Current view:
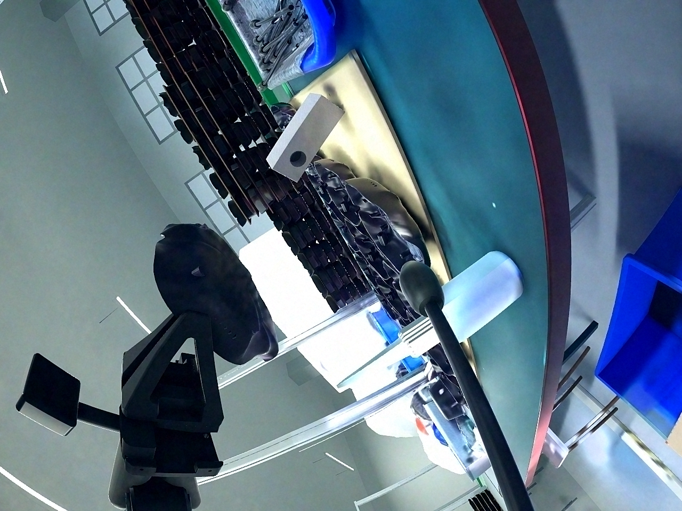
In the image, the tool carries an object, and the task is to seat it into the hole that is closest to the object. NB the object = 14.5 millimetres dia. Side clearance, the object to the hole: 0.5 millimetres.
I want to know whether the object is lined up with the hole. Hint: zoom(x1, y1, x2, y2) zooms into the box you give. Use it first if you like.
zoom(220, 130, 520, 430)
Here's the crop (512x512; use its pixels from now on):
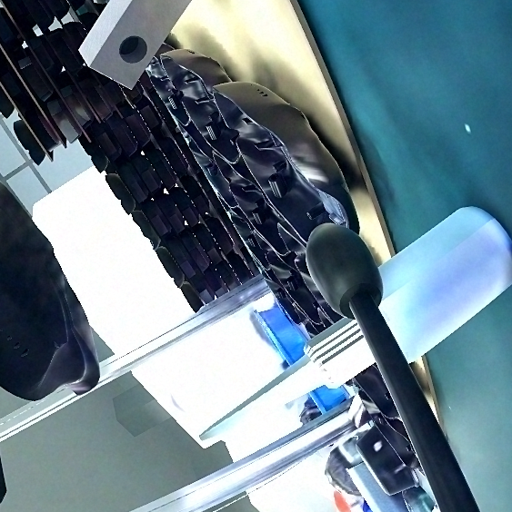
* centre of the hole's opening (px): [133, 49]
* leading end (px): [326, 239]
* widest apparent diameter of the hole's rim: 29 px
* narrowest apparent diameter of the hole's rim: 26 px
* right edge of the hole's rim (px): [147, 47]
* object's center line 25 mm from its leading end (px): [354, 295]
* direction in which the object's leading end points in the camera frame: [-0.03, -0.42, 0.91]
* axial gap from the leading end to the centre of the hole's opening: 182 mm
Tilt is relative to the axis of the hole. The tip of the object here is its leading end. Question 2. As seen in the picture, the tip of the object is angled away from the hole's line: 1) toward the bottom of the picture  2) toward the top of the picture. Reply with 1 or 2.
1
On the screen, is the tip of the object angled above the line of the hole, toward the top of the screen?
No
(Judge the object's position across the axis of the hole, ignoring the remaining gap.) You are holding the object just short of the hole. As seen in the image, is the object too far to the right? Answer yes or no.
Yes
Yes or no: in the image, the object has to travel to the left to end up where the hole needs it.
Yes
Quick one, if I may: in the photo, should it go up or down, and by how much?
Down, 1 mm
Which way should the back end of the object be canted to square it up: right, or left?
It should be canted right.
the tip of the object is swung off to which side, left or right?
right
